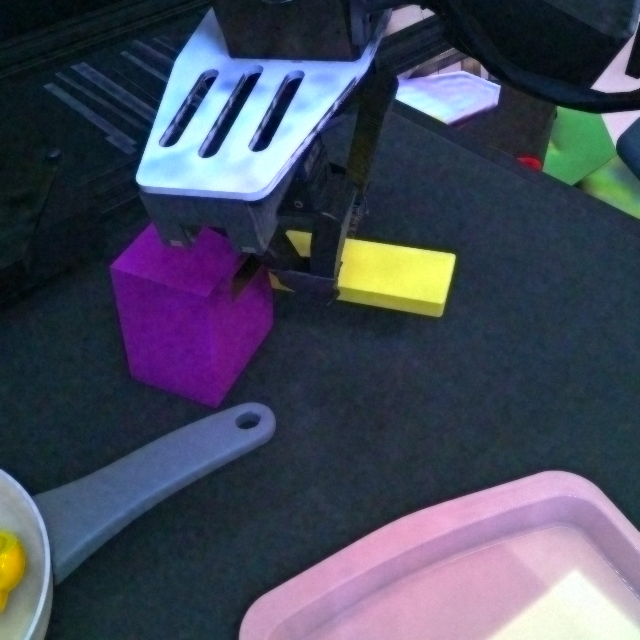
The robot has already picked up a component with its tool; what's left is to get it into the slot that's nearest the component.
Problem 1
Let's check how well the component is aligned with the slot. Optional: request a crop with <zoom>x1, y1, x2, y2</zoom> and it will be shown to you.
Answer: <zoom>110, 100, 490, 480</zoom>
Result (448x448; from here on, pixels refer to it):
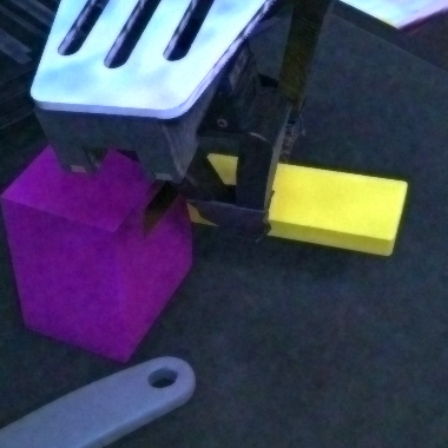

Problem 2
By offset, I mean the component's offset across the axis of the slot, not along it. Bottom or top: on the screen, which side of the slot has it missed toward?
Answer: top

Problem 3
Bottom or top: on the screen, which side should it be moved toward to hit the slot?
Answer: bottom

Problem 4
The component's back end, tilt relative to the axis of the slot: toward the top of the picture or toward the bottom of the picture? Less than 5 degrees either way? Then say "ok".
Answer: Up

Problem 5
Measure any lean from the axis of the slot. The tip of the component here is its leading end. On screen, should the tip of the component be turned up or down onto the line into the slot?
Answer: up

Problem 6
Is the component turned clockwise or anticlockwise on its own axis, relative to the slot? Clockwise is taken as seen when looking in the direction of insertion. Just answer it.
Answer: Anticlockwise

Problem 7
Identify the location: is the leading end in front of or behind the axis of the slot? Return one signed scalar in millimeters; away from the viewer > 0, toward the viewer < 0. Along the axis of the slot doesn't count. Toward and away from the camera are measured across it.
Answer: 19.7

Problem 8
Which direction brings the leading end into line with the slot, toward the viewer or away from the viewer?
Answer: Toward
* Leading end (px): (198,186)
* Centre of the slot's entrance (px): (163,200)
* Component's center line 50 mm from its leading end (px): (328,207)
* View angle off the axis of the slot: 68.5 degrees
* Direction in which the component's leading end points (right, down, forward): [-0.94, -0.17, 0.29]
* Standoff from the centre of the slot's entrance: 4.1 mm
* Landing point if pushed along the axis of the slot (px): (188,183)
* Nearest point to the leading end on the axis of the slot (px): (173,203)
